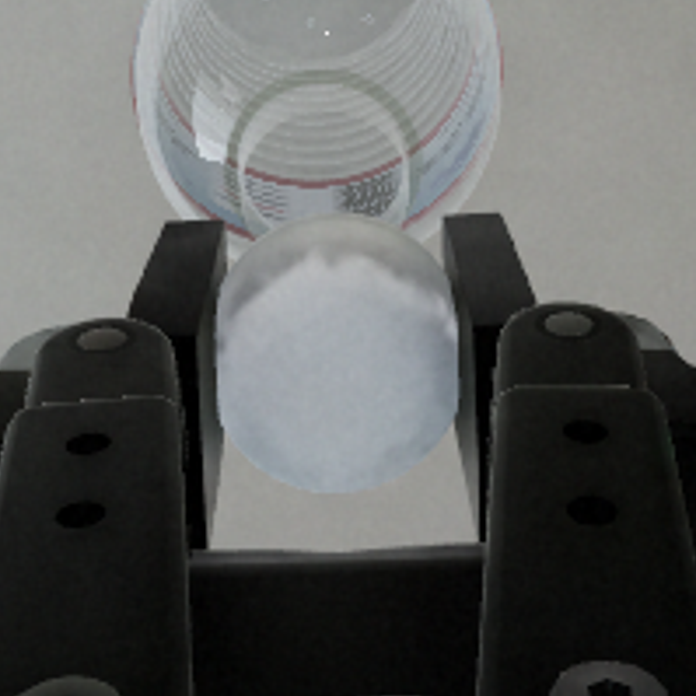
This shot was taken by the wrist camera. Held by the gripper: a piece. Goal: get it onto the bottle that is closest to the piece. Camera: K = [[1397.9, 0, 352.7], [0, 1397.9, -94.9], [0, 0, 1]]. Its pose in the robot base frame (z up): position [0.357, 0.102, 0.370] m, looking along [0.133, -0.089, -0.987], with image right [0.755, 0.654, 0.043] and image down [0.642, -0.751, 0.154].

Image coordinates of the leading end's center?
(335, 332)

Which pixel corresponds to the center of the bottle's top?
(324, 192)

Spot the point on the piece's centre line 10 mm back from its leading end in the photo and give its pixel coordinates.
(337, 368)

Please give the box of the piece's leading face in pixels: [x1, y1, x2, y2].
[210, 210, 460, 452]

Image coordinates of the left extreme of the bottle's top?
(239, 199)

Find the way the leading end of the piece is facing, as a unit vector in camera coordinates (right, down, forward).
[-0.03, -0.09, 1.00]

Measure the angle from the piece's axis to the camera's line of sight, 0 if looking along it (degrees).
22

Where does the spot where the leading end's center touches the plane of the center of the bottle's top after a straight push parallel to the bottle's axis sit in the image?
(329, 241)

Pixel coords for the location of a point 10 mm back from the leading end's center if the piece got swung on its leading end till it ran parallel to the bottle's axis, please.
(338, 374)

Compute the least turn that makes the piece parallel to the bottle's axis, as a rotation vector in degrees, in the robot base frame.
[2, 3, 0]

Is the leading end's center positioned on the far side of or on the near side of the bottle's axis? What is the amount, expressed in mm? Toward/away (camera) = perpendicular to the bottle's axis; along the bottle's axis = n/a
6.7 mm to the far side

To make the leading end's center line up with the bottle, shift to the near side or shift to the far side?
near side

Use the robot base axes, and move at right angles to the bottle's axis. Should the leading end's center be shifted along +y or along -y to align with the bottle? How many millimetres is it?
4.7 mm +y

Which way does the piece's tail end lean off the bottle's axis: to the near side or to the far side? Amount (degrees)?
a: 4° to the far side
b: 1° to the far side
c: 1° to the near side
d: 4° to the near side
d

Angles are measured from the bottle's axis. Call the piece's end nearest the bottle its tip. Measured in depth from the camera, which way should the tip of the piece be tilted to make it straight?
Toward the camera

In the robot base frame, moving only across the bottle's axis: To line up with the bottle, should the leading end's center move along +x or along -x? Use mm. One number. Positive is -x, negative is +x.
4.8

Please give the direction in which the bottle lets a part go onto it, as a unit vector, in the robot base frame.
[0.00, 0.00, -1.00]

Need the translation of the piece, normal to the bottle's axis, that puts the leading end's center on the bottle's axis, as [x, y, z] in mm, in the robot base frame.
[-4.8, 4.7, 0.0]

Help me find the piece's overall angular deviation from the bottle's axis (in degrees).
4

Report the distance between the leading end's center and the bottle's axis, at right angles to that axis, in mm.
6.7
